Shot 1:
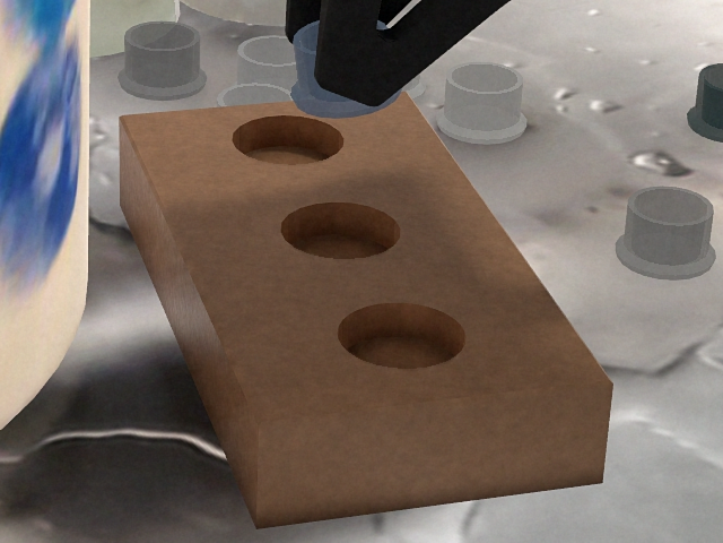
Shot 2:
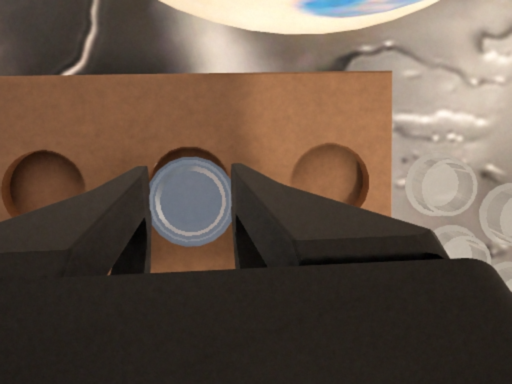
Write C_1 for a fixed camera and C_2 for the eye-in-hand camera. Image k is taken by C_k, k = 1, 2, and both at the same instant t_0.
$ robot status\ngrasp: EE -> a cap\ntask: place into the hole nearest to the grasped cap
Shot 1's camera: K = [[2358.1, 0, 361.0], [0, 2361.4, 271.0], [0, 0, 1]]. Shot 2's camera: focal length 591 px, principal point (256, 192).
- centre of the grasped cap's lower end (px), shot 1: (347, 93)
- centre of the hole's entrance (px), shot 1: (340, 230)
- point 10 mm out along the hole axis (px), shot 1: (342, 187)
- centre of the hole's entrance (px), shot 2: (189, 187)
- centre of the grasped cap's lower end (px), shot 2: (191, 201)
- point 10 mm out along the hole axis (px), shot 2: (188, 190)
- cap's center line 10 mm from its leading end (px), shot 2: (190, 200)
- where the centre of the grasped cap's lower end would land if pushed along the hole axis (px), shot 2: (194, 189)
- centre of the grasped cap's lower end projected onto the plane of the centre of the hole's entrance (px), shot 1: (341, 226)

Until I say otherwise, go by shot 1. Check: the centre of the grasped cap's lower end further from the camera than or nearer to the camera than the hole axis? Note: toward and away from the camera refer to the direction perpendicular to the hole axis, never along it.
further

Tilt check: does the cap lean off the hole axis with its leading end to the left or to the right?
right
